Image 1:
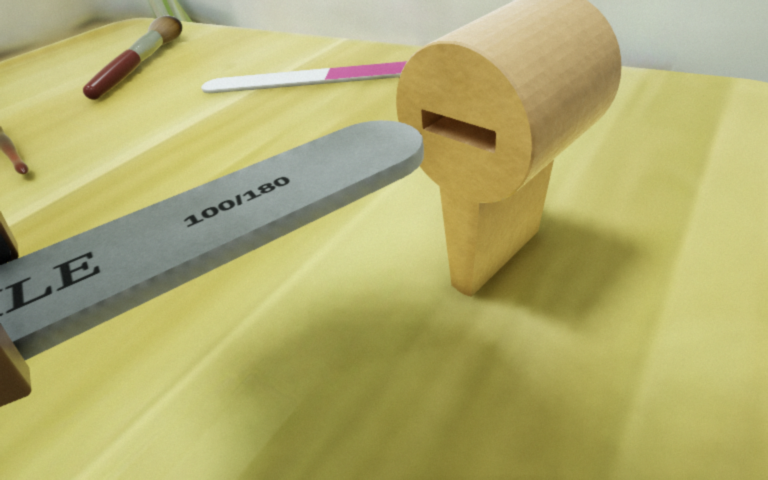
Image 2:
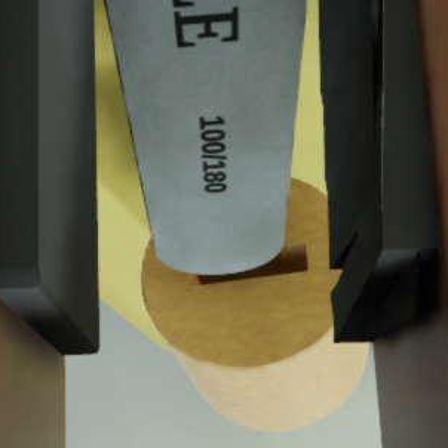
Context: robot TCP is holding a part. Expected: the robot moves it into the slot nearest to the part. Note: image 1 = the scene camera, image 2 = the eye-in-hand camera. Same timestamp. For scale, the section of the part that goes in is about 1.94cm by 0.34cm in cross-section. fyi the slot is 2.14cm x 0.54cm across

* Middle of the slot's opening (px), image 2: [246, 265]
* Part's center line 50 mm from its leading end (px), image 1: [160, 244]
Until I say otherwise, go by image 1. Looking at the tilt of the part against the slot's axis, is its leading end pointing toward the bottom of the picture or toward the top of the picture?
Down
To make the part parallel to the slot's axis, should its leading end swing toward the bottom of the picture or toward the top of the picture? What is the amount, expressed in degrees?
Up, 7 deg
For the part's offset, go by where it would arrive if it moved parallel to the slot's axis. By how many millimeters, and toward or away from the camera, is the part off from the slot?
6.6 mm toward the camera.
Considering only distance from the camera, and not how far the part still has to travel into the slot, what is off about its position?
It is too close to the camera
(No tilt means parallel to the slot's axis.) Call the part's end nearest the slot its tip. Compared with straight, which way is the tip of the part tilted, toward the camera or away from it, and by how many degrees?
Toward the camera, 6°
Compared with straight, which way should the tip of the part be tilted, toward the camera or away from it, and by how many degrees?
Away from the camera, 6°
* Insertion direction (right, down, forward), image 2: [0.24, 0.41, 0.88]
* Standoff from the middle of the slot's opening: 16.8 mm
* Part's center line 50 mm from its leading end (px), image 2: [209, 80]
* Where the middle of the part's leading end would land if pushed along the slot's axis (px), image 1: [464, 101]
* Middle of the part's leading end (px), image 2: [219, 265]
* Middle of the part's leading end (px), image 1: [412, 133]
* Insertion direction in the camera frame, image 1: [0.70, -0.54, 0.47]
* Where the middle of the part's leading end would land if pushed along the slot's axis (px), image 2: [237, 305]
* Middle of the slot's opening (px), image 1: [456, 130]
